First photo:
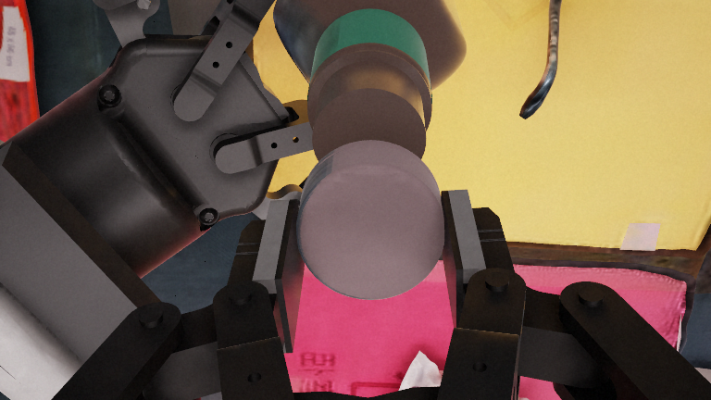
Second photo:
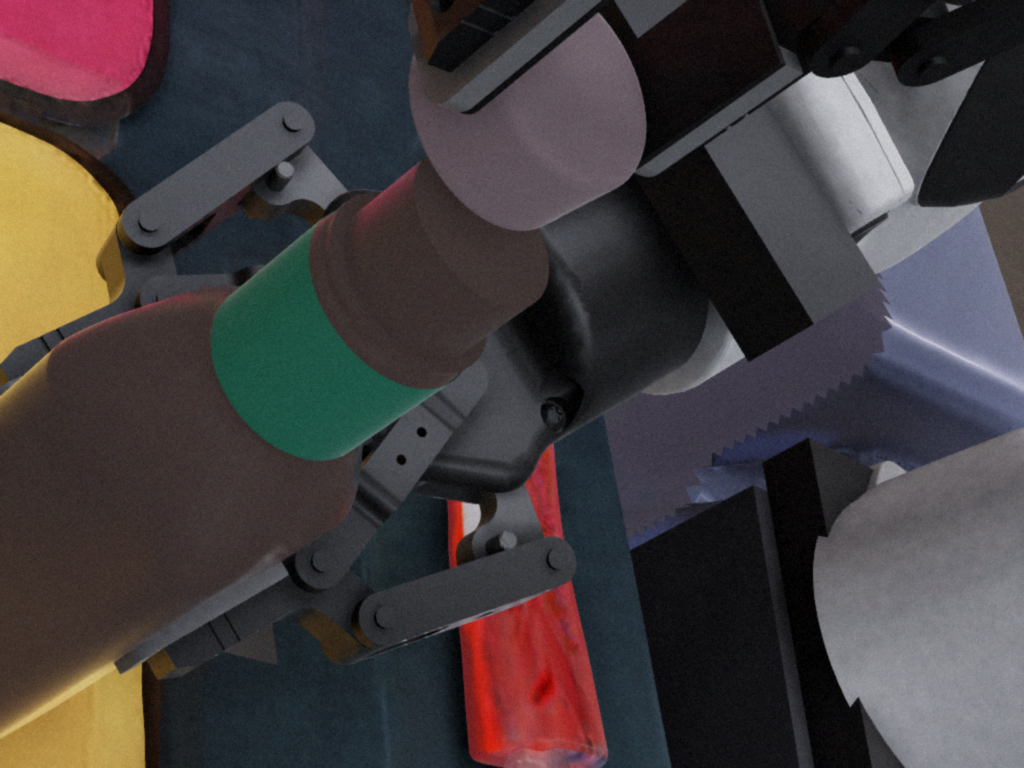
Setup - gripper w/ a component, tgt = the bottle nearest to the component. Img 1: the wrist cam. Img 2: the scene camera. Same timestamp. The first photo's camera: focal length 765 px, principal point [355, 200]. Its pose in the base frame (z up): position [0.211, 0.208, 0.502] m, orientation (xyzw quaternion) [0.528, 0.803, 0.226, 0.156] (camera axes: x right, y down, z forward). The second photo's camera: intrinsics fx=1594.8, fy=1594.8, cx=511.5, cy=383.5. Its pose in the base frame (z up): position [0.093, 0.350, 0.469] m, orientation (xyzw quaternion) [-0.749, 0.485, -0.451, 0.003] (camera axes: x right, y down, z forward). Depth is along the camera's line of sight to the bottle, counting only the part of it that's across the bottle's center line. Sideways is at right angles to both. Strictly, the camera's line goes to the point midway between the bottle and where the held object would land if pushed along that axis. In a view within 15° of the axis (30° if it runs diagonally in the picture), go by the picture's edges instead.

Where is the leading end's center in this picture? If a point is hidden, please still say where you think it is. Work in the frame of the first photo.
[370, 206]
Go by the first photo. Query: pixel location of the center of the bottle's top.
[368, 141]
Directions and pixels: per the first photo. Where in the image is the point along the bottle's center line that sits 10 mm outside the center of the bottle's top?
[369, 158]
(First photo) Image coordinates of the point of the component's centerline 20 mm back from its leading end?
[370, 236]
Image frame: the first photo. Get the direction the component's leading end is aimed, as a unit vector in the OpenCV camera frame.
[0.02, -0.37, 0.93]
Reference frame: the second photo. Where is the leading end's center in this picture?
[491, 126]
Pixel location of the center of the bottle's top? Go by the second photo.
[484, 227]
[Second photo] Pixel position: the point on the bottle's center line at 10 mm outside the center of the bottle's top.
[523, 197]
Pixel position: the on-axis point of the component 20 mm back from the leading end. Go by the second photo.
[573, 80]
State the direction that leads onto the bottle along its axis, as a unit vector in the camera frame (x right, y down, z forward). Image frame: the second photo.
[-0.67, 0.44, 0.59]
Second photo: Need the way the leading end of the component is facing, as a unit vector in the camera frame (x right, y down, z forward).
[-0.70, 0.28, 0.66]
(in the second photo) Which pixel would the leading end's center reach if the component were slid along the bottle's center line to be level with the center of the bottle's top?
[465, 147]
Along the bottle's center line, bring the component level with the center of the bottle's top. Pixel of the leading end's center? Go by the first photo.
[370, 193]
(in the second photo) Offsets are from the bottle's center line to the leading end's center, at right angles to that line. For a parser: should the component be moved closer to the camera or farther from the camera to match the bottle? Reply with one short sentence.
It should be moved closer to the camera.
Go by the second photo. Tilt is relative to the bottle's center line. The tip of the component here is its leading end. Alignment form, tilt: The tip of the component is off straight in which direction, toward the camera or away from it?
The tip is off straight by 6° away from the camera.
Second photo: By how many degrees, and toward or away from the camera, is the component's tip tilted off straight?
6 degrees, away from the camera.
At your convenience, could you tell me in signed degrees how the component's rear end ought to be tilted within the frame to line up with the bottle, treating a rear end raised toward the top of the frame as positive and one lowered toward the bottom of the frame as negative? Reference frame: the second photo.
+8°
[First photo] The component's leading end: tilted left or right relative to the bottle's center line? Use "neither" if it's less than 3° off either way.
neither
